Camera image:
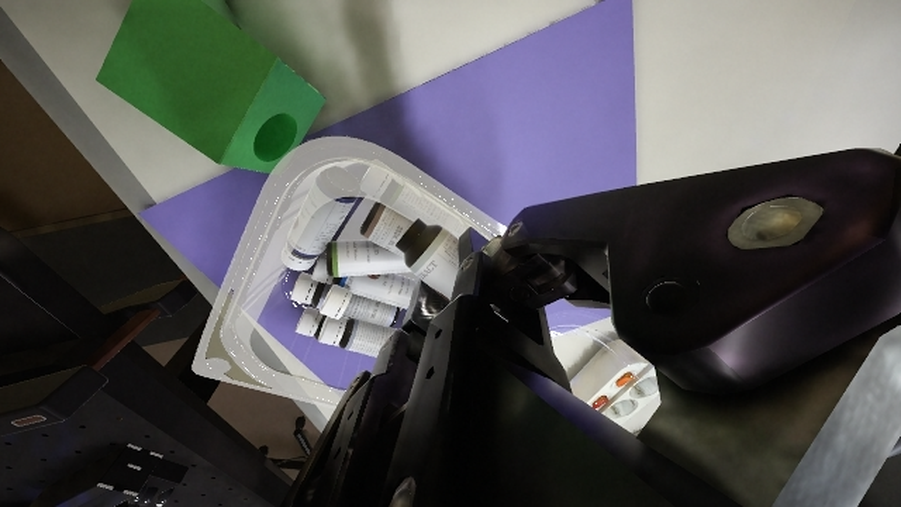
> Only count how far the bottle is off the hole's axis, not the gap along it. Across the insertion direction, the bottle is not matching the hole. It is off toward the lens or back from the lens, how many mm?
Toward the lens, 13.6 mm.
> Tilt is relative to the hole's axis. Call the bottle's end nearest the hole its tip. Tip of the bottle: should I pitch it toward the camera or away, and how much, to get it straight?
Away, 3°
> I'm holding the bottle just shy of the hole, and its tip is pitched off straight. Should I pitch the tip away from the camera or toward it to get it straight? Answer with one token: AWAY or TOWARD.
AWAY
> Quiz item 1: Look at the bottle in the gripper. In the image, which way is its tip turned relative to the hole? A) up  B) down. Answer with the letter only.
A
